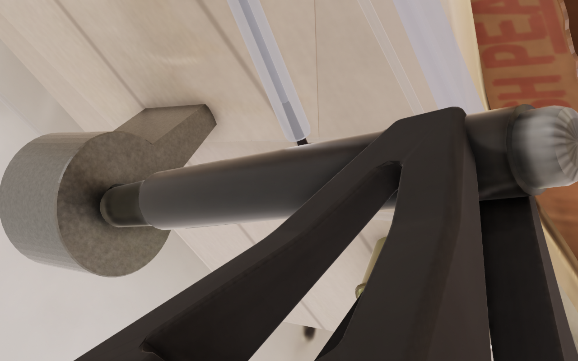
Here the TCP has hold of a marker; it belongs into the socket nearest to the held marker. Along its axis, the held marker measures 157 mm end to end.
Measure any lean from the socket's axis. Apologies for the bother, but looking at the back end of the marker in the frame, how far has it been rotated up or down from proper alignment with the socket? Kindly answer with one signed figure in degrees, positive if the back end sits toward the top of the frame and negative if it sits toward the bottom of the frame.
+6°
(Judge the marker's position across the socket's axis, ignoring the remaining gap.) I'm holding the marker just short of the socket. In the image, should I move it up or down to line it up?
up
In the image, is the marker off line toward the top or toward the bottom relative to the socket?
Toward the bottom
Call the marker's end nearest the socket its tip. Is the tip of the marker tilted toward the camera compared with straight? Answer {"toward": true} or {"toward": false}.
{"toward": false}
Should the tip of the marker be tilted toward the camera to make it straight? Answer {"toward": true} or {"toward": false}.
{"toward": true}
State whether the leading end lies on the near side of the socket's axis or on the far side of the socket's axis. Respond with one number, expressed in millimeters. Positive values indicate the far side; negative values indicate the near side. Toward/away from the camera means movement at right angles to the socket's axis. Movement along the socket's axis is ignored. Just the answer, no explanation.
-3
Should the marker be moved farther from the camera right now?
Yes
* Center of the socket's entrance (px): (121, 204)
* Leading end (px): (115, 207)
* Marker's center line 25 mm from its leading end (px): (152, 202)
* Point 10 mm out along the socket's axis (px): (140, 206)
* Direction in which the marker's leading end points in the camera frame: [-0.64, 0.09, 0.77]
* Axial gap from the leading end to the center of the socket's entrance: 2 mm
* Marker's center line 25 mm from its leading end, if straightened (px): (165, 212)
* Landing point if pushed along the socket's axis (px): (112, 207)
